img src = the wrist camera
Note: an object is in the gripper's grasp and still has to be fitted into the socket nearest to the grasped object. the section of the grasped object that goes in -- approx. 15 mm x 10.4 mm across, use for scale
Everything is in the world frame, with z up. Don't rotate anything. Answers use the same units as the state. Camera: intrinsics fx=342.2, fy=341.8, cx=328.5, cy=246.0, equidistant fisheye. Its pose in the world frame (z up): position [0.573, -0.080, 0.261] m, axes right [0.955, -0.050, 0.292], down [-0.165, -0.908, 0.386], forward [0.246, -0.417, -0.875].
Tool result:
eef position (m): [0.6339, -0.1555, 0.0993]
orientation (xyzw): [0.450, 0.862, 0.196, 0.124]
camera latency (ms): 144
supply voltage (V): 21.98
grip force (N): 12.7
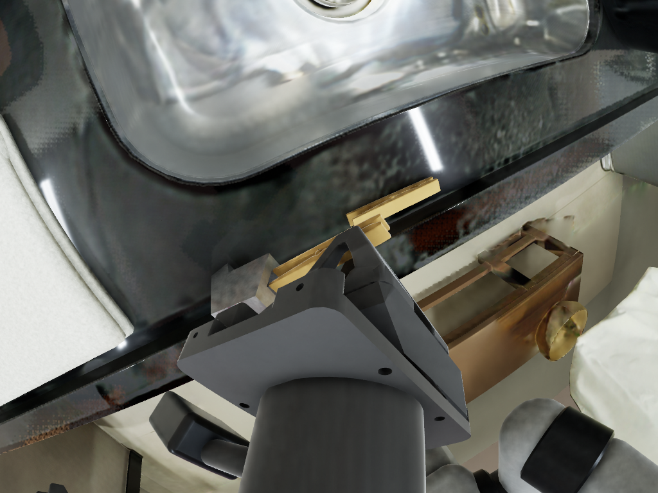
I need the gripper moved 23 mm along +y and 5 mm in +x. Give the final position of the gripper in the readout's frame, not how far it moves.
[0.6389, -0.1325, 0.0993]
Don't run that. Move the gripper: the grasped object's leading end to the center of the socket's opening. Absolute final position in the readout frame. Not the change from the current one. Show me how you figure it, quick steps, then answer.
Now at [0.6339, -0.1555, 0.0993]
Move by [-0.0010, -0.0013, -0.0011]
x: 0.6339 - 0.0010 = 0.6329
y: -0.1555 - 0.0013 = -0.1568
z: 0.0993 - 0.0011 = 0.0982
Answer: [0.6329, -0.1568, 0.0982]
